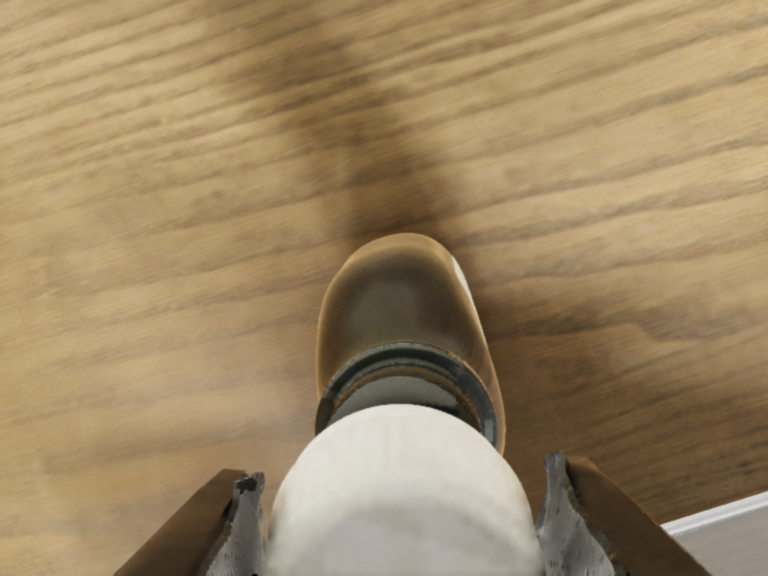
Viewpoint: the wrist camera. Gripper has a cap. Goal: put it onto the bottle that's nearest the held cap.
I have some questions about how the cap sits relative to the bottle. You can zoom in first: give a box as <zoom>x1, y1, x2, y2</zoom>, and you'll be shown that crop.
<zoom>200, 186, 590, 576</zoom>
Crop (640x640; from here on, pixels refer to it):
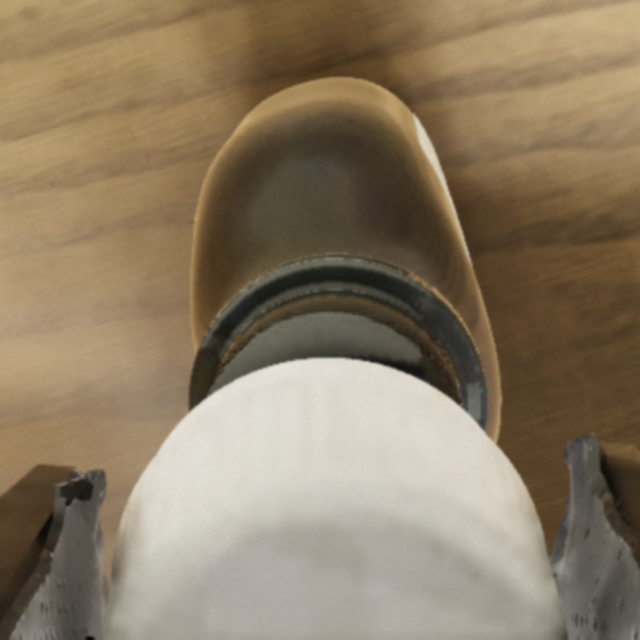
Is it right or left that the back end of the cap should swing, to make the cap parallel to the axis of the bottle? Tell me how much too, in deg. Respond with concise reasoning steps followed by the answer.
Leading end at (327,536)
10 mm back along its center line: (331,605)
If it were straight, that would be at (320,595)
The difference has a component of 13.0 px right
At about 14.64 px/mm, that's 13.0 / 14.64 = 0.9 mm
Its back end leans asin(0.9 / 10) = 5° that way, so its leading end points left
=> Left, 5°
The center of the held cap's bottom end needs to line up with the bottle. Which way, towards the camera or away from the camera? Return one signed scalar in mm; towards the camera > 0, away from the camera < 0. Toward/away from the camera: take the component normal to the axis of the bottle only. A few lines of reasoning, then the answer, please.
Leading end at (327,536), bottle at (329,458)
Gap along the axis ≈ 15.6 mm
Pushed straight on, it lands at (335,464)
Its miss has a component of 4.9 px away from the camera
Scale that way ≈ 11.04 px/mm
Offset = 4.9 / 11.04 = 0.4 mm
=> 0.4
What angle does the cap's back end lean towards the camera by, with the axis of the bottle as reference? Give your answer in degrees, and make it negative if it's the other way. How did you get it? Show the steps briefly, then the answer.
If it were straight, the cap would be seen about 23° from end-on
It's seen about 27° from end-on
Its back end leans 27 - 23 = 4° away from the camera, so its leading end points towards the camera
=> -4
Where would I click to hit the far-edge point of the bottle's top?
(313,589)
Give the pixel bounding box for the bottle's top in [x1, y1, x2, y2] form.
[191, 324, 470, 589]
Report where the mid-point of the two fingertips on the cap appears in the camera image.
(327,520)
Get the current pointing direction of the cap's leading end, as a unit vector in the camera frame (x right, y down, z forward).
[-0.01, -0.21, 0.98]
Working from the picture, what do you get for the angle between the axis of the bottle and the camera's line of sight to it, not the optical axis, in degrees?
20°
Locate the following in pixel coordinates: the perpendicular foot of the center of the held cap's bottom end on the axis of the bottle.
(320,529)
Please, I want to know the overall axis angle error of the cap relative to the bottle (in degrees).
6°
